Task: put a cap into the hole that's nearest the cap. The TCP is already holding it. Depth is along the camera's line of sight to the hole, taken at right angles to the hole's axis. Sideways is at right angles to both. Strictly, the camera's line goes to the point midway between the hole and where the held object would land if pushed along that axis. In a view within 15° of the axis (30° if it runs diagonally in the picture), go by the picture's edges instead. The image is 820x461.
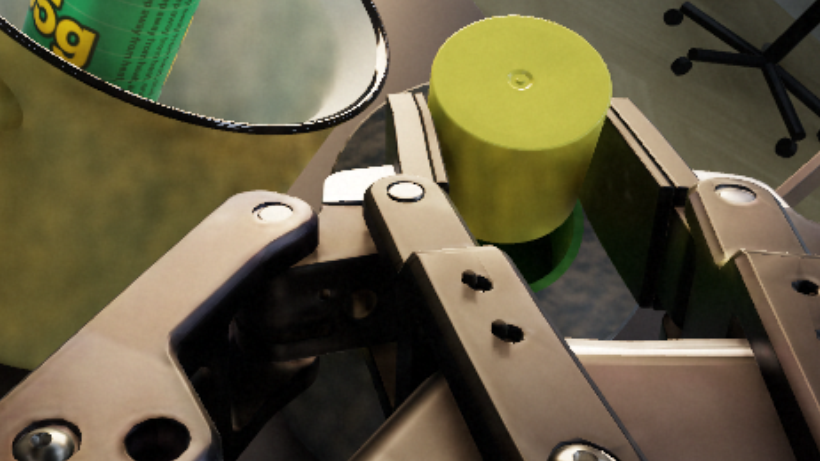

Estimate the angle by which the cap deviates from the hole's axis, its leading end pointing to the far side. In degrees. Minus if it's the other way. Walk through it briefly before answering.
Leading end at [498, 176]
20 mm back along its center line: [513, 112]
If it were straight, that would be at [521, 122]
The difference has a component of 7.0 px to the far side
At about 4.77 px/mm, that's 7.0 / 4.77 = 1.5 mm
Its rear end leans asin(1.5 / 20) = 4° that way, so its leading end points to the near side
Answer: -4
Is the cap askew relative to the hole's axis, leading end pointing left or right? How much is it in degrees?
right, 6 deg
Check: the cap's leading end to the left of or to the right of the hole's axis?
left
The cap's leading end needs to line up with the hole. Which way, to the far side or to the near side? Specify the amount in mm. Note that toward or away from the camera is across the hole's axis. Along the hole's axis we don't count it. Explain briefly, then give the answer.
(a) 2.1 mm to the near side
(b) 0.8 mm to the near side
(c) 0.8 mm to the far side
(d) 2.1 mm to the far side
Leading end at [498, 176], hole at [489, 211]
Gap along the axis ≈ 10.7 mm
Pushed straight in, it lands at [488, 200]
Its miss has a component of 9.1 px to the far side
Scale that way ≈ 4.33 px/mm
Offset = 9.1 / 4.33 = 2.1 mm
Answer: a
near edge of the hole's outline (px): [460, 281]
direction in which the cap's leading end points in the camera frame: [0.06, 0.58, 0.81]
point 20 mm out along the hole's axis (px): [510, 163]
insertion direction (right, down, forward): [0.01, 0.49, 0.87]
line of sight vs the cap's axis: 35 deg
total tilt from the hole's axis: 7 deg
